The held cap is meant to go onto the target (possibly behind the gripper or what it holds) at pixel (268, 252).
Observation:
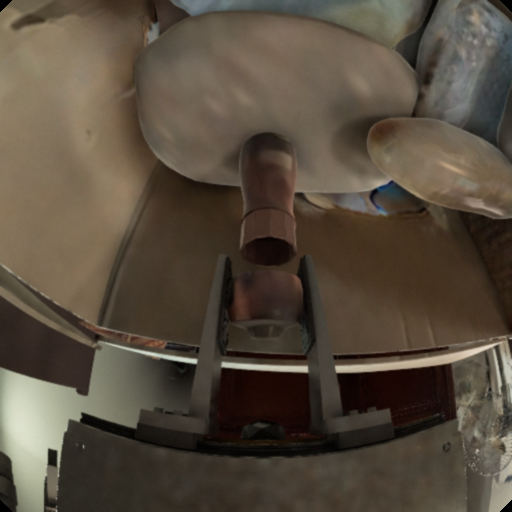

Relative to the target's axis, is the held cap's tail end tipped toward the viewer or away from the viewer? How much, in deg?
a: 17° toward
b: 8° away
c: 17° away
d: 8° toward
b
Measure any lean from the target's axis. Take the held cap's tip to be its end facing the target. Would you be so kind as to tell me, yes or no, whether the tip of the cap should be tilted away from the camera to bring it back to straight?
Yes
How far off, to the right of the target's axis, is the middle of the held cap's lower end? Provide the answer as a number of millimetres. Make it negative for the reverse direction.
-1.6
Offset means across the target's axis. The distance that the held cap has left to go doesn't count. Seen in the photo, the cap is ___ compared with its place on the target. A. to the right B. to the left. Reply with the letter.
B
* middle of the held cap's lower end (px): (265, 283)
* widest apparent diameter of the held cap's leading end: 70 px
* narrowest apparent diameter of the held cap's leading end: 23 px
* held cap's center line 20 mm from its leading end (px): (265, 318)
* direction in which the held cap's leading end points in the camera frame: [0.02, -0.90, 0.43]
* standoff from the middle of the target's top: 21.4 mm
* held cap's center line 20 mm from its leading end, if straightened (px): (265, 317)
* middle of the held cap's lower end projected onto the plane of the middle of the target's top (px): (265, 251)
